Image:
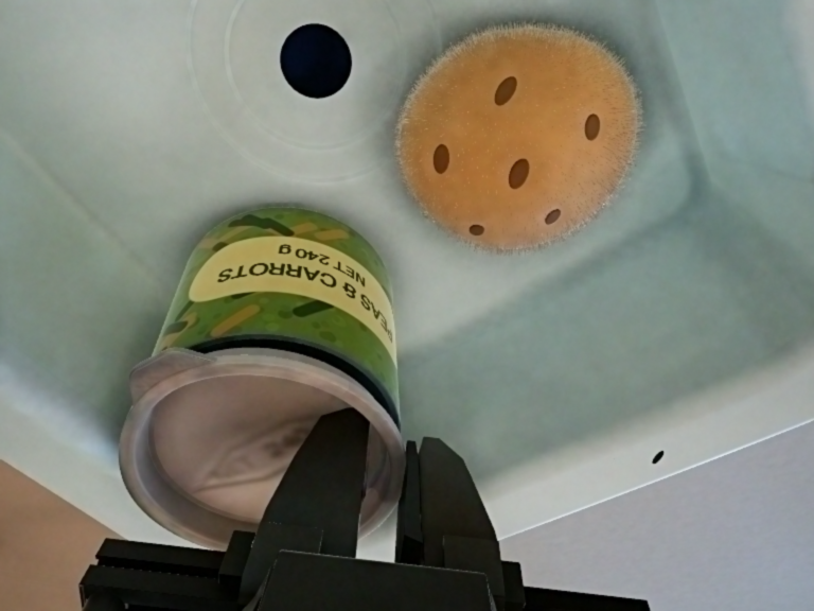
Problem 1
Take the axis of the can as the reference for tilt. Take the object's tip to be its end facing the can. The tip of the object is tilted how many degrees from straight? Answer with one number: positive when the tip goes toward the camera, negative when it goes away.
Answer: -2°

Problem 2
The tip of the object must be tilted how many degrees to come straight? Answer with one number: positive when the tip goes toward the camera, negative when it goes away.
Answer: +2°

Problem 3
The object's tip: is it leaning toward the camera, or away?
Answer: away
